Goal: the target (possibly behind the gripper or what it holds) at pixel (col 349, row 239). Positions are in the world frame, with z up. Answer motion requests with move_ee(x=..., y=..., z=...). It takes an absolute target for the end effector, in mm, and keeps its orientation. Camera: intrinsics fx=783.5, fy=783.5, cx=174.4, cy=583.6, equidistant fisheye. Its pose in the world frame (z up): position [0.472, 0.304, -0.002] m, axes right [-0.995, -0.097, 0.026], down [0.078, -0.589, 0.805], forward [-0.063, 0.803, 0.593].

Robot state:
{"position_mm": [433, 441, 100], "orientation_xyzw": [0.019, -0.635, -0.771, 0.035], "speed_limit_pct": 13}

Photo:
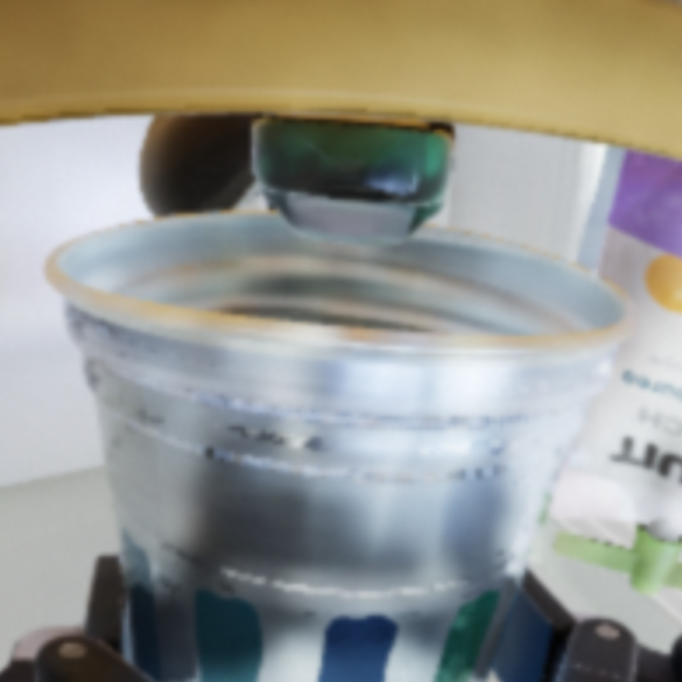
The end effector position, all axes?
[433, 441, 100]
